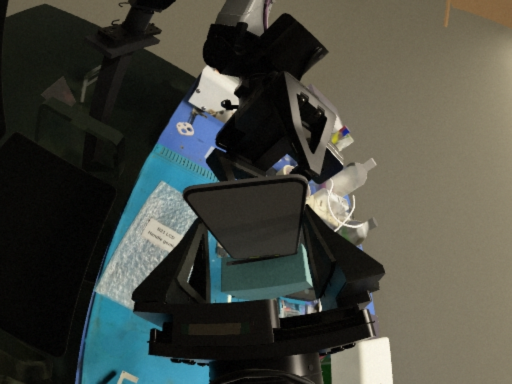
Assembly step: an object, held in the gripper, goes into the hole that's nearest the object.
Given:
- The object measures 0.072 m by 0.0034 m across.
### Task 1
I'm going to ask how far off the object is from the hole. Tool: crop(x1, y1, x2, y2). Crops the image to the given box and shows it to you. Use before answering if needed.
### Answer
crop(100, 60, 390, 350)
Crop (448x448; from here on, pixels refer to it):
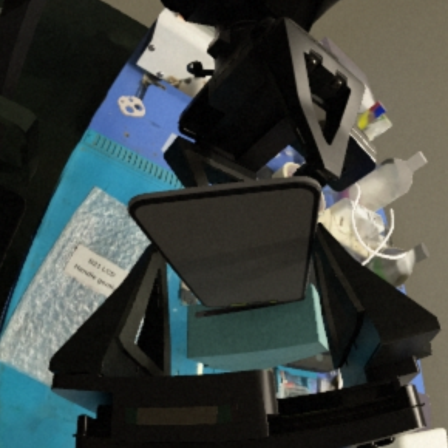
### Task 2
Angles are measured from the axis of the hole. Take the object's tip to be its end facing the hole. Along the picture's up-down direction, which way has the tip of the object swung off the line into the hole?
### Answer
Upward
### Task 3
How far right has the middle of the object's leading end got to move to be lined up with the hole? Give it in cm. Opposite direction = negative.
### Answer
-0.81
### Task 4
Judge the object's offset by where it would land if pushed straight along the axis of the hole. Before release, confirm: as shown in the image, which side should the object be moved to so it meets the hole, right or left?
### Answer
Left
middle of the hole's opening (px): (247, 307)
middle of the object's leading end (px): (254, 302)
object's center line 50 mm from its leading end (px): (246, 280)
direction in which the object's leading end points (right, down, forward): [0.12, 0.52, 0.84]
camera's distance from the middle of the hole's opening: 25.8 cm
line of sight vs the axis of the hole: 27°
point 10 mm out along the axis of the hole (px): (242, 303)
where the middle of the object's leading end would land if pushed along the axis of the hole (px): (257, 306)
